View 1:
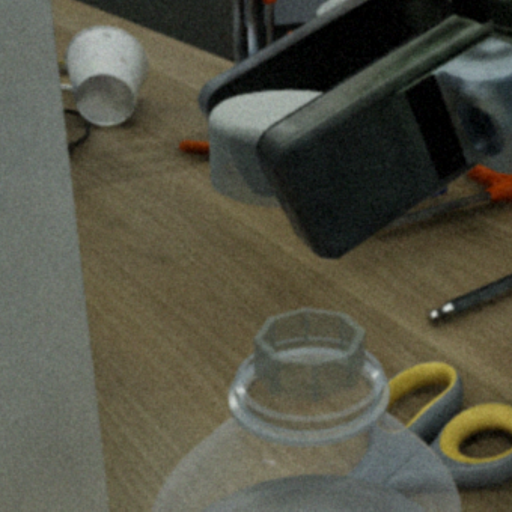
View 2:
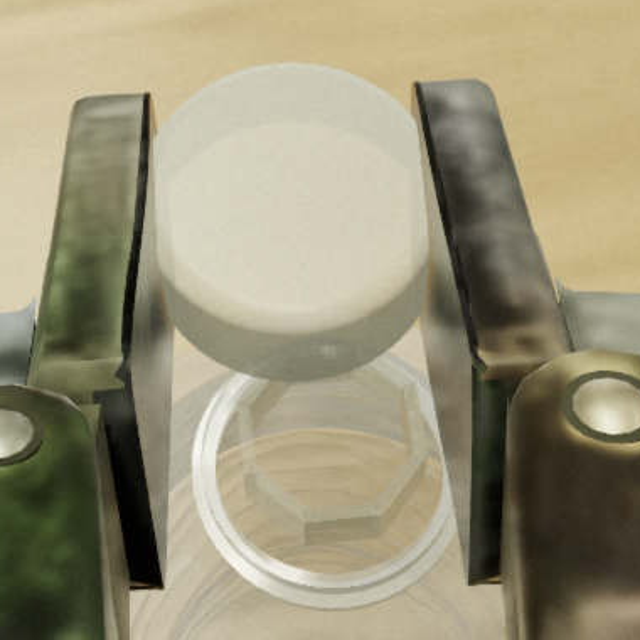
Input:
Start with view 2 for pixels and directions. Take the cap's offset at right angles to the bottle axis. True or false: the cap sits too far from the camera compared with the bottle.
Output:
True

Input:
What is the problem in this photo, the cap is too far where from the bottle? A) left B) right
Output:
A

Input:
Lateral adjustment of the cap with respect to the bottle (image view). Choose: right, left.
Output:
Right

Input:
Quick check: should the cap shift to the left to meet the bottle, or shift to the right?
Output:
It should shift to the right.
